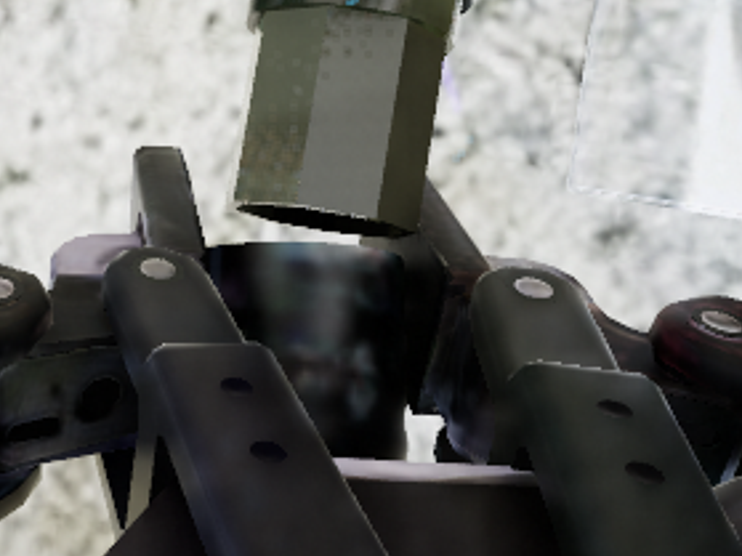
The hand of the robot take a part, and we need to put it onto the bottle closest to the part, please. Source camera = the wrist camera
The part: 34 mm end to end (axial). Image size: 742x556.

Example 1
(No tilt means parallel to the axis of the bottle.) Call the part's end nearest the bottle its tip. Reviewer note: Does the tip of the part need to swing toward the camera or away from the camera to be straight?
The tip needs to swing 5° toward the camera.
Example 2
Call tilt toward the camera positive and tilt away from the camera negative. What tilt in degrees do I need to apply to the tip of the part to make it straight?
+5°
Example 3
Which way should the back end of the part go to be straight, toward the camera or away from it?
Away from the camera, by 5°.
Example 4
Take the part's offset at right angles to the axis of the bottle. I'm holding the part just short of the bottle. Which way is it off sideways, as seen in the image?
Left.
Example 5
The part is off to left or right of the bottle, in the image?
Left
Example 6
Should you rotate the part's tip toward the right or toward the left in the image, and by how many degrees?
Toward the right, 9°
